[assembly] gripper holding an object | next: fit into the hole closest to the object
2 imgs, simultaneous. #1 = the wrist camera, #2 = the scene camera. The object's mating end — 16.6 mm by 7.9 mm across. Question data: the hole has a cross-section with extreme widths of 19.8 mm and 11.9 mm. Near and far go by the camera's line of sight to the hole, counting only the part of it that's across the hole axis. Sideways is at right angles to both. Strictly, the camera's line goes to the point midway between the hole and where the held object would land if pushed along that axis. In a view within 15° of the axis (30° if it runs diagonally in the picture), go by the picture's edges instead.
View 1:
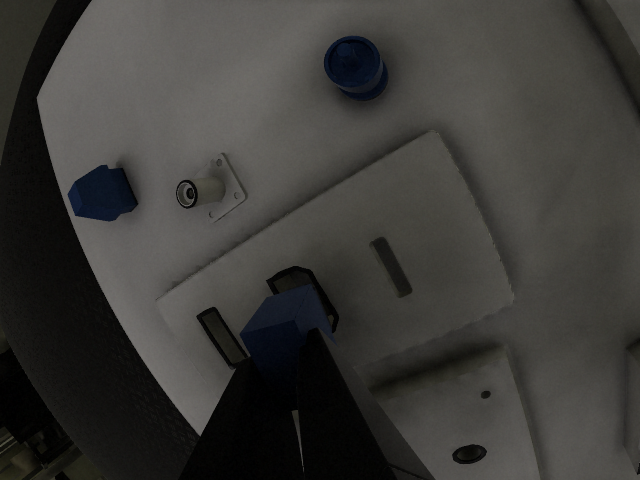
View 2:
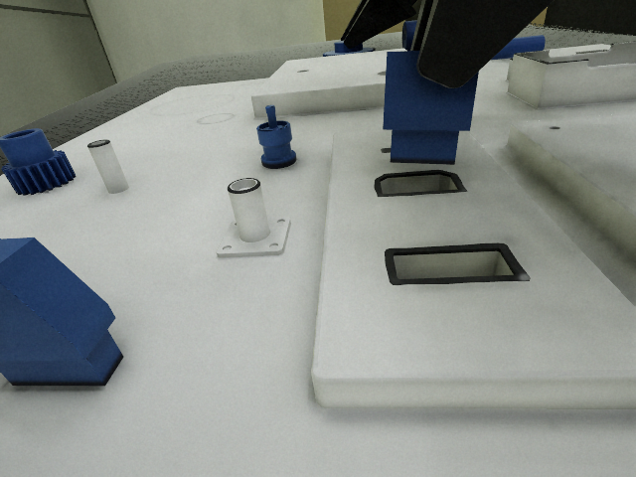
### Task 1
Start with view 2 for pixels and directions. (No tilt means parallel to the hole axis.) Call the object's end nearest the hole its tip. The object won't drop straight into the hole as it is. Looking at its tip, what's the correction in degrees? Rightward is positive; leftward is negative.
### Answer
+2.5°

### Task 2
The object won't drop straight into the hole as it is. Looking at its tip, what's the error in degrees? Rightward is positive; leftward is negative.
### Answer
-2.5°

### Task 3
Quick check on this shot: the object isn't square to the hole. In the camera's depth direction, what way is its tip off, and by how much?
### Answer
Toward the camera, 9.0°

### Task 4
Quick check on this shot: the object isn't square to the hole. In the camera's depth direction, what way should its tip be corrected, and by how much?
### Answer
Away from the camera, 9.0°

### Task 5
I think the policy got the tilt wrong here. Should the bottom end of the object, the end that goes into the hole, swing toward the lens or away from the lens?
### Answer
away

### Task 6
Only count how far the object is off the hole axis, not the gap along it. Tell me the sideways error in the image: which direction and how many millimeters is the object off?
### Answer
Right, 0.9 mm

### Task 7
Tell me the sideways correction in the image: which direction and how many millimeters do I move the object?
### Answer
Left, 0.9 mm

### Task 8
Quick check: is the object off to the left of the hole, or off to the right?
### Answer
It's off to the right.

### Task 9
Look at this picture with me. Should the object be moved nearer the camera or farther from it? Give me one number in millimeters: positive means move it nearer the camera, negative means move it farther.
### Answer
+3.5 mm

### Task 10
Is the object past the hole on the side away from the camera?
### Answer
Yes
